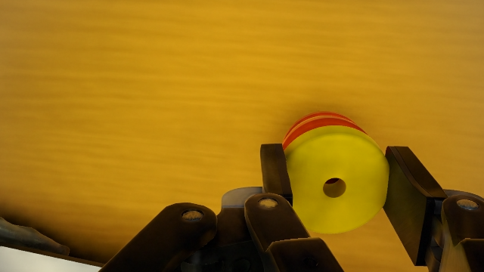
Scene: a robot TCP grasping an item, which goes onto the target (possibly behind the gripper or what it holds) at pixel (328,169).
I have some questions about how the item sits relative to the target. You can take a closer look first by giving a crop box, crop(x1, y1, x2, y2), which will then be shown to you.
crop(260, 90, 440, 270)
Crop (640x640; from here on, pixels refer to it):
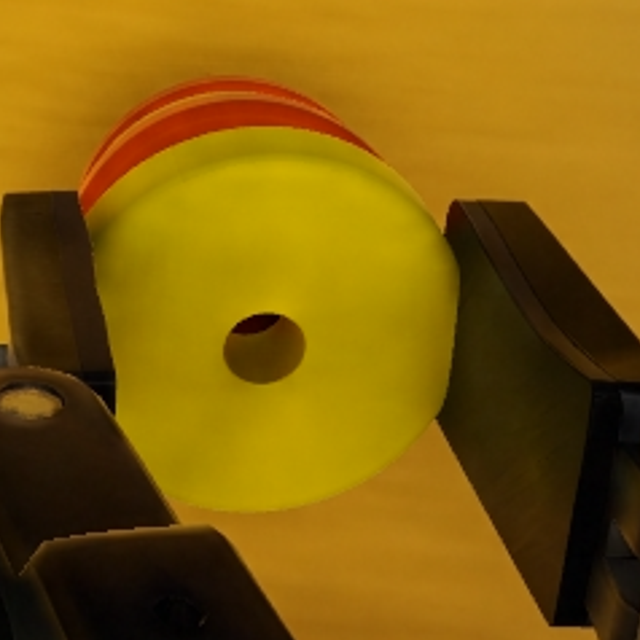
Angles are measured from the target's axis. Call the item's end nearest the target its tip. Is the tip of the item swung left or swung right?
It's swung left.
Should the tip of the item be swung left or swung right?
It should be swung right.
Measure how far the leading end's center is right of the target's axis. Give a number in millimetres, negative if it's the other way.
-0.7
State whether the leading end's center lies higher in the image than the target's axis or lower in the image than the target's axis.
higher
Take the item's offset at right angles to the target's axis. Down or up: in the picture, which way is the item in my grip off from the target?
up
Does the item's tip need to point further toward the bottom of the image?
Yes
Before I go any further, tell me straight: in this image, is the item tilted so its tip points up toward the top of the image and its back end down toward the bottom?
Yes
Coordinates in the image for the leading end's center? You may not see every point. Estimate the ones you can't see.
[248, 300]
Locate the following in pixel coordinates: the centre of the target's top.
[243, 283]
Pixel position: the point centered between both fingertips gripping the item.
[252, 289]
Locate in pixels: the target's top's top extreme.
[248, 102]
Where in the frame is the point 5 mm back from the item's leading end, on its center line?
[256, 326]
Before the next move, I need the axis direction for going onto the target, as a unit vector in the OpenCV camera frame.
[0.08, -0.16, 0.98]
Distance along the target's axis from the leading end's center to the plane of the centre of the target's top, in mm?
Hard to tell when looking along the axis: probably 0 to 19 mm. A look from the side would settle it.
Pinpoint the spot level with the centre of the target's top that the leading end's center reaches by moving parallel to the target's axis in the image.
[237, 270]
